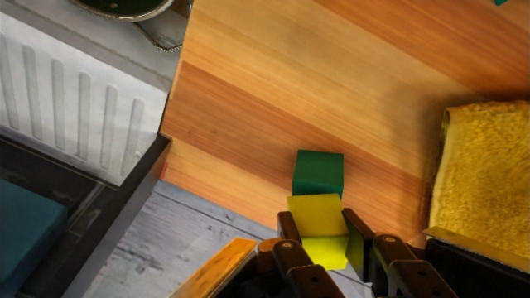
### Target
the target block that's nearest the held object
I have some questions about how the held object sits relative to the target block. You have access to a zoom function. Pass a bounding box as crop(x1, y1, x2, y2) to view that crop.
crop(250, 140, 380, 270)
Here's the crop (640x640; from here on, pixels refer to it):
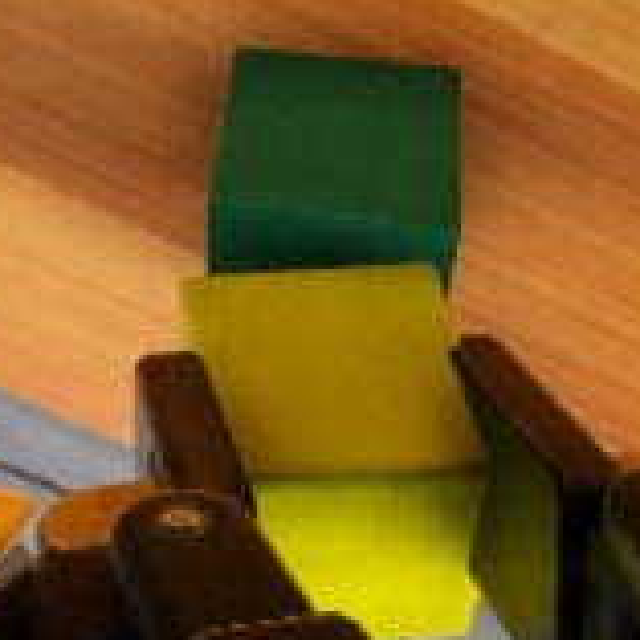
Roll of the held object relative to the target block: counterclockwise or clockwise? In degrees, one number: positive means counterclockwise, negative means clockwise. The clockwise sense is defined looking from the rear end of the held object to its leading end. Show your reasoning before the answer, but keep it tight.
Across its leading end, its midline runs from x=179, y=363 to x=420, y=348
Matched to the target block, that would run from x=179, y=363 to x=420, y=347
So it's rolled about 0°
Final answer: 0
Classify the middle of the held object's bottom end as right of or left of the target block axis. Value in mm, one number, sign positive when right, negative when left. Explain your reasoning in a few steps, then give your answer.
Leading end at x=299, y=355, target block at x=323, y=299
Gap along the axis ≈ 6.2 mm
Pushed straight on, it lands at x=304, y=316
Its miss has a component of 18.1 px left
Scale that way ≈ 8.3 px/mm
Offset = 18.1 / 8.3 = 2.2 mm
Final answer: -2.2
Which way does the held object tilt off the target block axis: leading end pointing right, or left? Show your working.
Leading end at x=299, y=355
20 mm back along its center line: x=332, y=492
If it were straight, that would be at x=285, y=498
The difference has a component of 46.5 px right
At about 9.28 px/mm, that's 46.5 / 9.28 = 5.0 mm
Its rear end leans asin(5.0 / 20) = 14° that way, so its leading end points left
Final answer: left
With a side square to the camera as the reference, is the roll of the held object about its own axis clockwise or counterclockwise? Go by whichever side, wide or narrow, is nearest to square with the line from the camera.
clockwise
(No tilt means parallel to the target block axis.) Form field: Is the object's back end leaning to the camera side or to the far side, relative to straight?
The back end leans 4° to the camera side.
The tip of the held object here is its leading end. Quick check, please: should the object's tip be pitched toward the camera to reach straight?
Yes
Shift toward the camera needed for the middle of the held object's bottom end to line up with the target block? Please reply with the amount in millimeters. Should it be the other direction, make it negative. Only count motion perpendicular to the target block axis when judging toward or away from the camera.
3.6
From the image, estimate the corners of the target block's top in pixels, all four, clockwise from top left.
x=205, y=200, x=463, y=229, x=434, y=390, x=201, y=360
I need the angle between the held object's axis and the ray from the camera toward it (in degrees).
49 degrees
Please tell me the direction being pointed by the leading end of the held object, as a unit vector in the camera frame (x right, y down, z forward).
[-0.05, -0.58, 0.81]
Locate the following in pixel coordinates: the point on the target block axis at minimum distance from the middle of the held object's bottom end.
x=320, y=338
